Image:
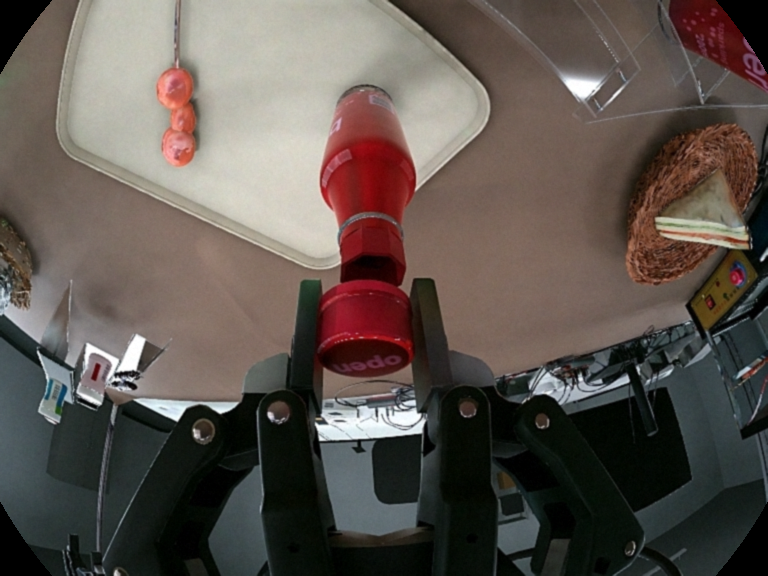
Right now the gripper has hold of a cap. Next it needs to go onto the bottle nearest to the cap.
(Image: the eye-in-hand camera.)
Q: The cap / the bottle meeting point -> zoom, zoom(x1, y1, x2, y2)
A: zoom(270, 190, 490, 410)
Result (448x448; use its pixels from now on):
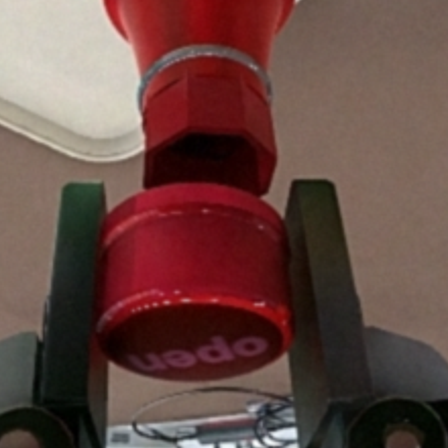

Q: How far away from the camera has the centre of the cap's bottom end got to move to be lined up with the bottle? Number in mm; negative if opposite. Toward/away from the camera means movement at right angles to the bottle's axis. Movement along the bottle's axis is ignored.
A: 2.2

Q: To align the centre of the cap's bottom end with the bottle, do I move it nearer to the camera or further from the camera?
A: further
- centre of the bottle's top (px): (209, 174)
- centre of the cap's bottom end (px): (192, 245)
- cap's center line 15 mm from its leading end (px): (194, 333)
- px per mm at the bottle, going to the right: 5.8
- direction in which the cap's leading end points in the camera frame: [-0.05, -0.77, 0.64]
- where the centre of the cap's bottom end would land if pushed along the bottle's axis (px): (190, 166)
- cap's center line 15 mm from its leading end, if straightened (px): (195, 334)
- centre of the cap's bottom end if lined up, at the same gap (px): (213, 253)
